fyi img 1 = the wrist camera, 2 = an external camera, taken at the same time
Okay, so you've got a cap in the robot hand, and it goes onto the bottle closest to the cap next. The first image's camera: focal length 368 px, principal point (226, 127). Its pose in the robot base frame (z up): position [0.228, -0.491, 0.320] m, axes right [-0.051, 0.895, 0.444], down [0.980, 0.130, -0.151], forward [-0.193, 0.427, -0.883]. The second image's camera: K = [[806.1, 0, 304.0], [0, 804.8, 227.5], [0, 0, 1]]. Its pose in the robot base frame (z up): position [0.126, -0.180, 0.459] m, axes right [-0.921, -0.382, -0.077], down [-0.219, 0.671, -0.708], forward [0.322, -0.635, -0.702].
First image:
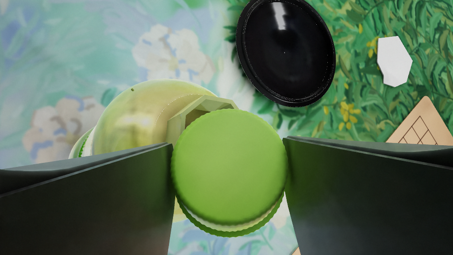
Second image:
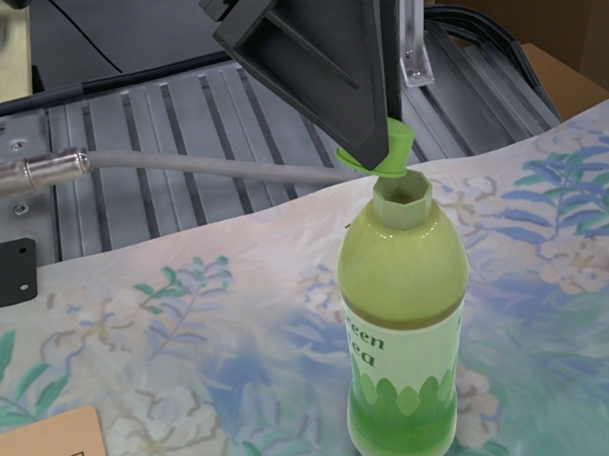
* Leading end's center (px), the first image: (229, 179)
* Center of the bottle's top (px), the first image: (216, 133)
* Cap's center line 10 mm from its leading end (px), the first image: (229, 171)
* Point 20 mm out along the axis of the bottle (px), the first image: (246, 124)
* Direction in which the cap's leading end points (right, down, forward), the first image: [0.01, 0.33, 0.94]
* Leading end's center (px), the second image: (370, 163)
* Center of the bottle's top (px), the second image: (402, 186)
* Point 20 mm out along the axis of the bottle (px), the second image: (402, 152)
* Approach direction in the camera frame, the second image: [0.08, 0.71, 0.70]
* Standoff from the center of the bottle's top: 10.5 mm
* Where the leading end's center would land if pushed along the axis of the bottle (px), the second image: (370, 180)
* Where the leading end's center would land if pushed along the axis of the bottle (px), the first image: (215, 180)
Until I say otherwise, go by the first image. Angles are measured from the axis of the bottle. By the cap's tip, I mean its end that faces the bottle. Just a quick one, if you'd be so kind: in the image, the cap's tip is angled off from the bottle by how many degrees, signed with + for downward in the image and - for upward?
+15°
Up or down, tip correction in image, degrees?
Up 15°
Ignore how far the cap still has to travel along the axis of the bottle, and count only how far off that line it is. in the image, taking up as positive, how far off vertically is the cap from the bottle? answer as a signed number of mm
-14.6 mm
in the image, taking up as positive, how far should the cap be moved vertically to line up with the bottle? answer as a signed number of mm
+14.6 mm
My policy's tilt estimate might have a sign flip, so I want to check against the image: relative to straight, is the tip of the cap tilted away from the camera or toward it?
The tip is tilted away from the camera.
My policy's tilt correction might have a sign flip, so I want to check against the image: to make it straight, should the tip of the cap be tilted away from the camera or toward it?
The tip should be tilted toward the camera.
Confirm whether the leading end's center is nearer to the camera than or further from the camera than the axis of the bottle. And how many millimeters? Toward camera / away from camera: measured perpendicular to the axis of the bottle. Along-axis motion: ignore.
Nearer, 3.7 mm
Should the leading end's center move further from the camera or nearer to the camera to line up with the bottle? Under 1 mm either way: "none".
Further
